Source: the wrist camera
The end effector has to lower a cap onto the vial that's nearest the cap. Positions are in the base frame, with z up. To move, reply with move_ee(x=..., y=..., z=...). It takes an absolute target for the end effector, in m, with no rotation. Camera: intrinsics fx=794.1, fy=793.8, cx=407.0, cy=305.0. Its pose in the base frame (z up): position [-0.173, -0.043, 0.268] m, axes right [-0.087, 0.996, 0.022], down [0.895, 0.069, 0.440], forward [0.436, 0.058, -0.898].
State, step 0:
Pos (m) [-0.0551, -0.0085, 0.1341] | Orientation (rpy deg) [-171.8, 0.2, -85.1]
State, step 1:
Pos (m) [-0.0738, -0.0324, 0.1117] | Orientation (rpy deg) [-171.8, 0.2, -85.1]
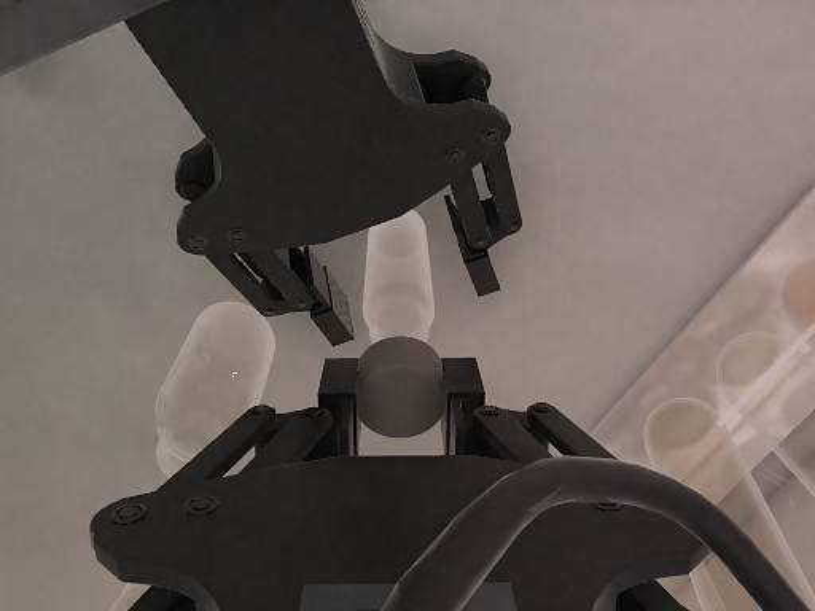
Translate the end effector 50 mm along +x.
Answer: move_ee(x=-0.0238, y=-0.0324, z=0.1117)
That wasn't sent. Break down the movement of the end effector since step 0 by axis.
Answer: [-0.0187, -0.0239, -0.0224]
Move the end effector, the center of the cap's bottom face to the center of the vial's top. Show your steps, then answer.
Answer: Now at [-0.0738, -0.0324, 0.1117]
Move by [0.0057, 0.0007, -0.0296]
x: -0.0738 + 0.0057 = -0.0681
y: -0.0324 + 0.0007 = -0.0317
z: 0.1117 - 0.0296 = 0.0821
So: move_ee(x=-0.0681, y=-0.0317, z=0.0821)
